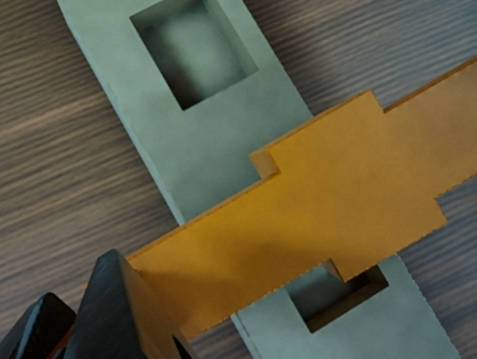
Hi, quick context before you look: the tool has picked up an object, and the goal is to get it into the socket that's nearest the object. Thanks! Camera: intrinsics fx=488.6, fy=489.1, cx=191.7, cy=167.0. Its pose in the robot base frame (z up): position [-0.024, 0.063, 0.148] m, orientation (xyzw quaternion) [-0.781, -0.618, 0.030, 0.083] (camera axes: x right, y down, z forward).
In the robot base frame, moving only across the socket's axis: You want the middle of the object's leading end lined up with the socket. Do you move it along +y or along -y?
-y
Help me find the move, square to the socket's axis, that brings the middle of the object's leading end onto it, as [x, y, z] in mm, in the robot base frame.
[17.7, -2.4, 0.0]
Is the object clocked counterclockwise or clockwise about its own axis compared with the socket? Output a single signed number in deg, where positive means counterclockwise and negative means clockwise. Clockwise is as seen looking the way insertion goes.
+1
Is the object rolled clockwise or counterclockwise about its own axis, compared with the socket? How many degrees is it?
Counterclockwise, 1°
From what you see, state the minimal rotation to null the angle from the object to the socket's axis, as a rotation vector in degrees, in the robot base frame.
[-6, -8, 0]
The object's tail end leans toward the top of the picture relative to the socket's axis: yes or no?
No
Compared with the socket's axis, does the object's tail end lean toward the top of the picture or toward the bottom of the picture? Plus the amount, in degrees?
Down, 8°
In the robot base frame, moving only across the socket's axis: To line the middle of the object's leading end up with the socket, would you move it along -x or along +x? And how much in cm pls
+x, 1.8 cm
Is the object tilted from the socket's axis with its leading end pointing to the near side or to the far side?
Far side
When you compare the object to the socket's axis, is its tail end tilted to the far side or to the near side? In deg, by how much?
Near side, 5°
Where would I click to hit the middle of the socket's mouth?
[319, 256]
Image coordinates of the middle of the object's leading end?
[315, 182]
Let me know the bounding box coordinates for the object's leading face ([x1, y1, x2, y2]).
[247, 110, 384, 255]
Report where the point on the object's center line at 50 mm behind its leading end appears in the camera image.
[403, 188]
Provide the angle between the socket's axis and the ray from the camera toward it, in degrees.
18°
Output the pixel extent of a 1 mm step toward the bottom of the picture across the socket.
4.1
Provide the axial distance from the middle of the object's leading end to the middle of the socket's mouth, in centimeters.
0.5 cm
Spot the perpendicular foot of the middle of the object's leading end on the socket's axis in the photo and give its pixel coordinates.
[326, 256]
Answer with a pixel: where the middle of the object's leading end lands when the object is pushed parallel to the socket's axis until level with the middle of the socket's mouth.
[309, 185]
